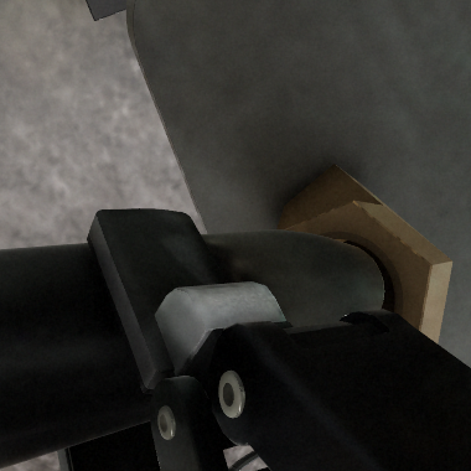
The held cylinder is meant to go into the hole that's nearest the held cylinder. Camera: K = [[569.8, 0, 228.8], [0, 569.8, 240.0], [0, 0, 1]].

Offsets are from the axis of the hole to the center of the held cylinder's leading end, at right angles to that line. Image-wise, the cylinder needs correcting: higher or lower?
Lower

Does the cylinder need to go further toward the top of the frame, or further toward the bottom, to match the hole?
Further toward the bottom

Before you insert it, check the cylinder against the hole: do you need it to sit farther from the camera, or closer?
Farther

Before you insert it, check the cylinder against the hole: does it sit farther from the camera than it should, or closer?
Closer

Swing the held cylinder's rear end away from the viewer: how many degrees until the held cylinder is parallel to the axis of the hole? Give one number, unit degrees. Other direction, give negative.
-20

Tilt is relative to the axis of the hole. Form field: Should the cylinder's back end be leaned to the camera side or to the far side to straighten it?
The back end should be leaned 20° to the camera side.
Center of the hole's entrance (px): (337, 296)
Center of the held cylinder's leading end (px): (352, 286)
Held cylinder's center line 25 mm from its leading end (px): (294, 297)
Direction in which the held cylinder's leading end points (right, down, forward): [0.77, -0.07, 0.64]
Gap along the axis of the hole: 6 mm
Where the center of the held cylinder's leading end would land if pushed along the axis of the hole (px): (358, 284)
